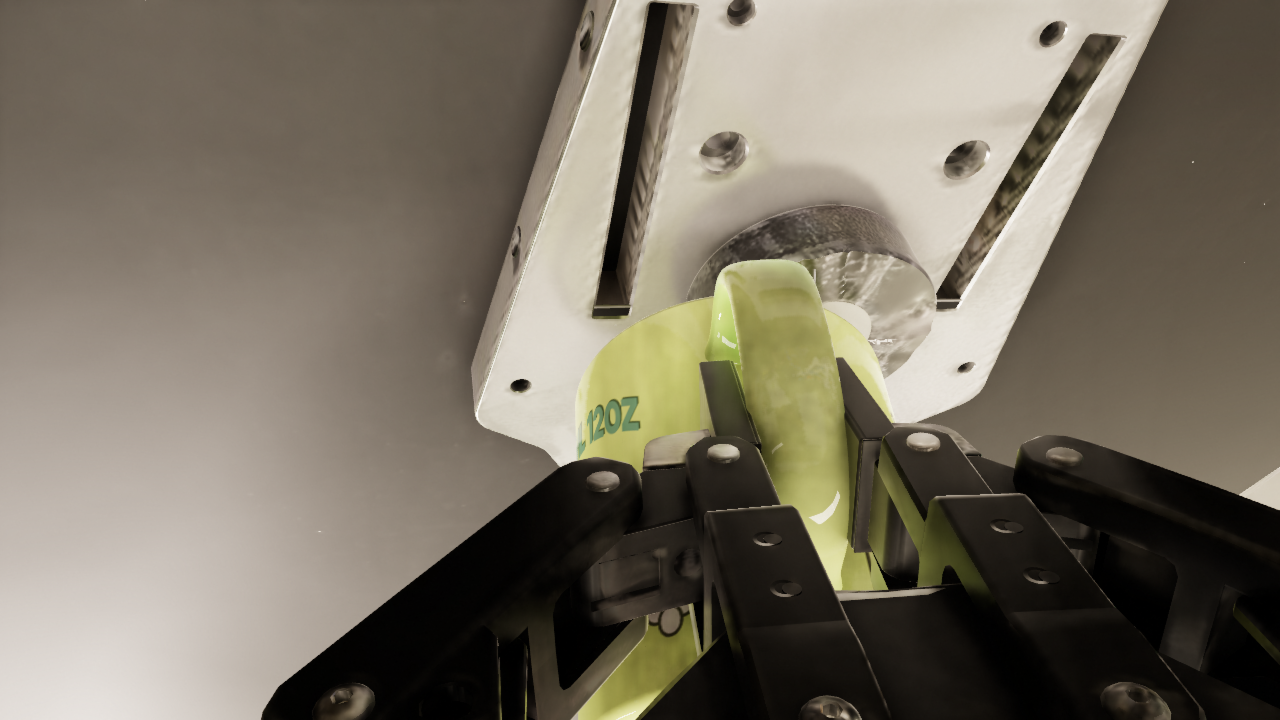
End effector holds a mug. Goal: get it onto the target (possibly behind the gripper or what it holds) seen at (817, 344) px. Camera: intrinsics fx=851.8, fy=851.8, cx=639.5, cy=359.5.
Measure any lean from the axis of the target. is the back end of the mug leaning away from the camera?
no
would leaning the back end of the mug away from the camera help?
yes
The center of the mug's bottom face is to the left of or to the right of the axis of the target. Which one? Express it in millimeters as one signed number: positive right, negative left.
-30.0
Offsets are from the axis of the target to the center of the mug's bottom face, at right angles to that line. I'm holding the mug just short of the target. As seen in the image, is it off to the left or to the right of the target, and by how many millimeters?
To the left, 30.0 mm
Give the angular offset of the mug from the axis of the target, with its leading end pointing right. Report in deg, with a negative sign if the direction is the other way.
7
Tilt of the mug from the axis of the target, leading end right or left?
Right
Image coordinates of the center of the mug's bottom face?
(726, 401)
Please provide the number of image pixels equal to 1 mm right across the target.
3.5
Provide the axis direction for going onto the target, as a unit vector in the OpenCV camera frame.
[-0.19, -0.75, 0.63]
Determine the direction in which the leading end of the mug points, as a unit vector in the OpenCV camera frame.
[-0.05, -0.74, 0.67]
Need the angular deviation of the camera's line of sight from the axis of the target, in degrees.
54
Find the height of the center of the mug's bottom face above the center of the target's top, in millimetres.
11.3
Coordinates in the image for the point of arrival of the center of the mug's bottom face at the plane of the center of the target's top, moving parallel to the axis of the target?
(717, 371)
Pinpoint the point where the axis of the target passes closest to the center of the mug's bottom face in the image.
(830, 374)
